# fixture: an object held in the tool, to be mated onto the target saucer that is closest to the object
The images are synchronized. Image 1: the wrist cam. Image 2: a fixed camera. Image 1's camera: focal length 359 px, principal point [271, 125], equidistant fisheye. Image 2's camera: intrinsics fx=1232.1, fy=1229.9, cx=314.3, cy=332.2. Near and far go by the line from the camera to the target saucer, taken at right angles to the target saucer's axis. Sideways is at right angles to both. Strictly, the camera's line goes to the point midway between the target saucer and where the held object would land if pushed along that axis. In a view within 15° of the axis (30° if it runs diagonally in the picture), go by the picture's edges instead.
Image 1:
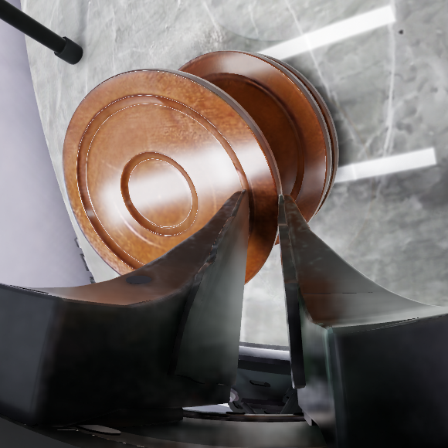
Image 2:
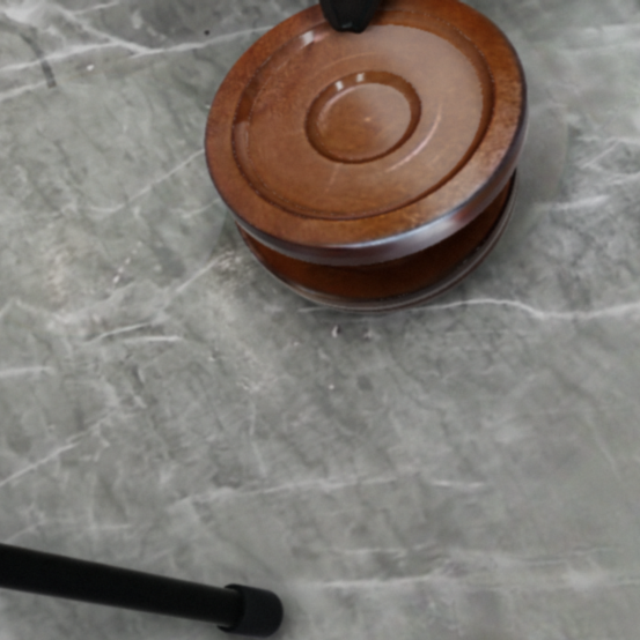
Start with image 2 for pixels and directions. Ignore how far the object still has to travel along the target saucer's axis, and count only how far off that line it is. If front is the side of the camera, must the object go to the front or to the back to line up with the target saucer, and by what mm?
To the back, 10 mm.
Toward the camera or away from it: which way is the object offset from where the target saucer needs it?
Toward
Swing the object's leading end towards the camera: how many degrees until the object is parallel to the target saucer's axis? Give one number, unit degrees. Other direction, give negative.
-12
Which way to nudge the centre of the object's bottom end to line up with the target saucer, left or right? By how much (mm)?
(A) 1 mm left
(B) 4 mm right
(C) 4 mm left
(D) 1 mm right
C
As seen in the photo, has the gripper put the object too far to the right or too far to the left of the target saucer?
It has put it too far to the right.
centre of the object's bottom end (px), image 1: [165, 189]
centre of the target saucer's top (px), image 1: [226, 155]
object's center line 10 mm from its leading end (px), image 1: [155, 196]
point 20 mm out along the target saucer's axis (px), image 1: [204, 165]
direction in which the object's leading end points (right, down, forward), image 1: [0.21, -0.19, 0.96]
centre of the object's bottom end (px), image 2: [367, 131]
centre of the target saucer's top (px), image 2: [368, 162]
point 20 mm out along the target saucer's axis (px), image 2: [357, 140]
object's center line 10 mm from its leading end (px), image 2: [361, 113]
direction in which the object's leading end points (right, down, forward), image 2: [0.25, 0.49, 0.84]
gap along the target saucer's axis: 41 mm
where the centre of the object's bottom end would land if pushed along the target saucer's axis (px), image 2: [388, 179]
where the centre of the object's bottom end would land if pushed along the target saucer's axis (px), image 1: [213, 166]
